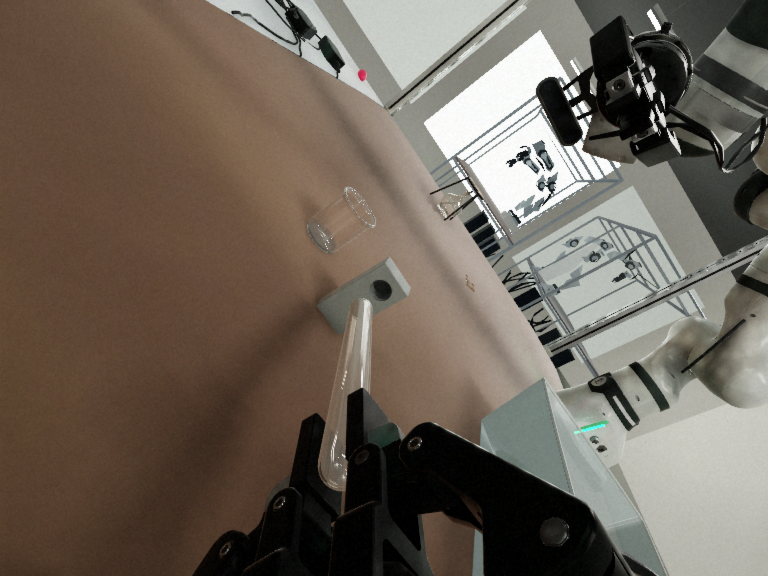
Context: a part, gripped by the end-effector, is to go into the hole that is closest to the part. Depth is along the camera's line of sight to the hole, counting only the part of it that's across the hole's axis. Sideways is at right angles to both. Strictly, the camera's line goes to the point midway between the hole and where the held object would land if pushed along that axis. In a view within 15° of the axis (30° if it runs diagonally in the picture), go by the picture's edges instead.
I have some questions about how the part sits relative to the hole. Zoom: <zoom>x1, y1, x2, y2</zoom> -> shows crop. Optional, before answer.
<zoom>310, 240, 420, 350</zoom>
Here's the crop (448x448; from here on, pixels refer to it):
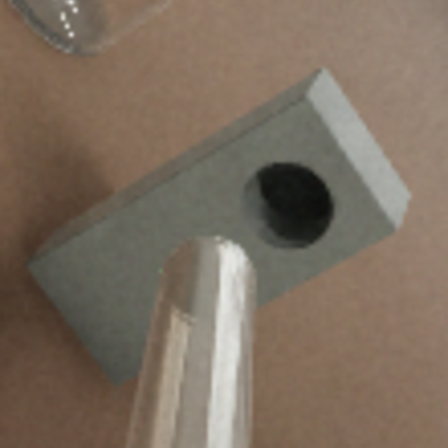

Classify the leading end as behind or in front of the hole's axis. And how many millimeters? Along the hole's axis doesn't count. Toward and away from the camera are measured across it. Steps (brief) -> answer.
Leading end at (207, 280), hole at (287, 206)
Gap along the axis ≈ 32.2 mm
Pushed straight in, it lands at (244, 218)
Its miss has a component of 31.3 px away from the viewer
Scale that way ≈ 4.4 px/mm
Offset = 31.3 / 4.4 = 7.1 mm
=> 7.1 mm behind

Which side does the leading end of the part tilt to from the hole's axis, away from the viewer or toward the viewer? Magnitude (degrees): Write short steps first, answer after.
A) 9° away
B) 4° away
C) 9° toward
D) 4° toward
If it were straight, the part would be seen about 28° from end-on
It's seen about 19° from end-on
Its rear end leans 28 - 19 = 9° toward the viewer, so its leading end points away from the viewer
=> A

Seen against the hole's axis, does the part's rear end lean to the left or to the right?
right
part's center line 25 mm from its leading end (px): (202, 327)
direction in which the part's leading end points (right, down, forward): [-0.02, -0.28, 0.96]
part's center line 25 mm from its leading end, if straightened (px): (173, 337)
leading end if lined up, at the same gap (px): (253, 268)
